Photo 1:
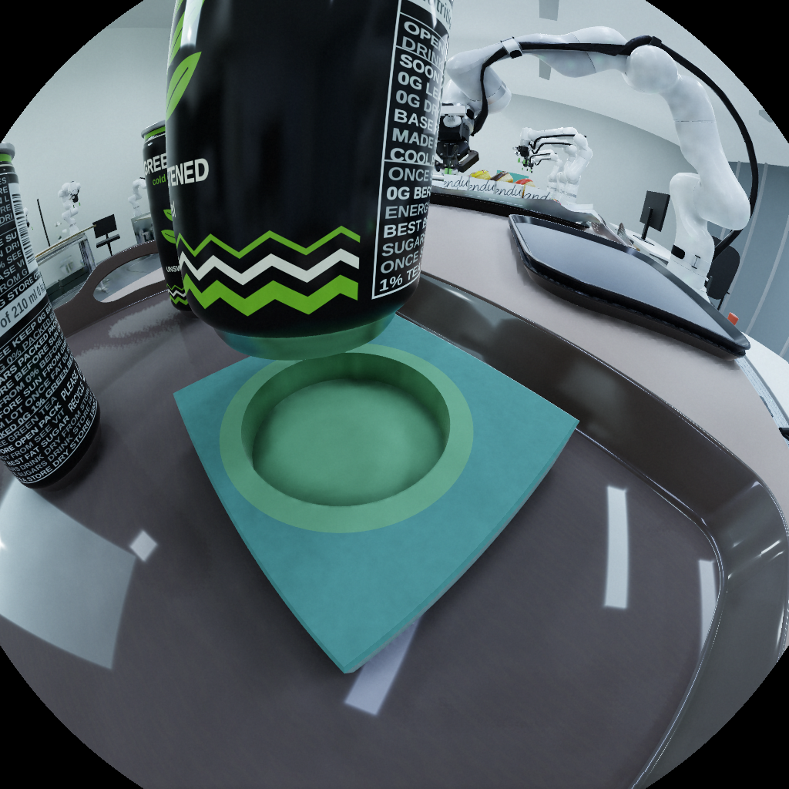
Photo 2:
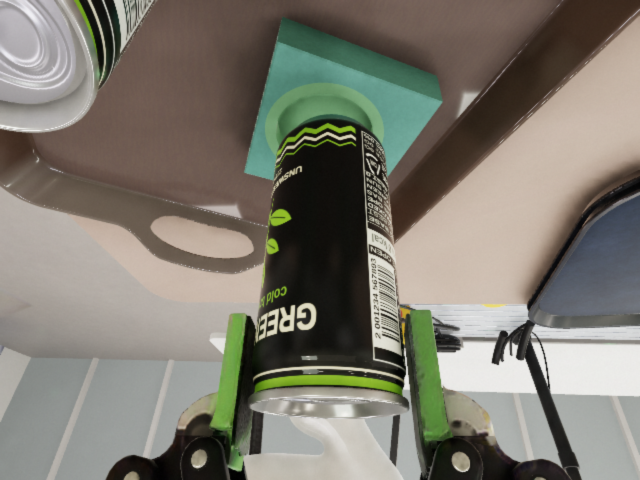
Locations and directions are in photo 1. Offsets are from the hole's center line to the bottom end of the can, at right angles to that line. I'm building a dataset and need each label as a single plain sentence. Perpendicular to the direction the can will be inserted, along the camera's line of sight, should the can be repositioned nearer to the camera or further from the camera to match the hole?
It should be repositioned nearer to the camera.

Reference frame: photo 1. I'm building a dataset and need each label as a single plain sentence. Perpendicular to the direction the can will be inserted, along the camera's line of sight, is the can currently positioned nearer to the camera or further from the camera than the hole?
It is positioned further from the camera.

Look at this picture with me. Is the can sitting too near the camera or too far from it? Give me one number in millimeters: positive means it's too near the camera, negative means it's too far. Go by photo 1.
-11.7 mm

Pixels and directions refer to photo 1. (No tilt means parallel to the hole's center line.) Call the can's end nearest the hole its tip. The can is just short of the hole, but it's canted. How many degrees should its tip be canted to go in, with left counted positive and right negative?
-2°

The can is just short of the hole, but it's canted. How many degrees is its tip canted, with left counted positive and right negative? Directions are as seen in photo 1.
+2°

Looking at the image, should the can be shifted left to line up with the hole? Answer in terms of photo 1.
No

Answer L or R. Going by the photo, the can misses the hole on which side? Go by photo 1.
L
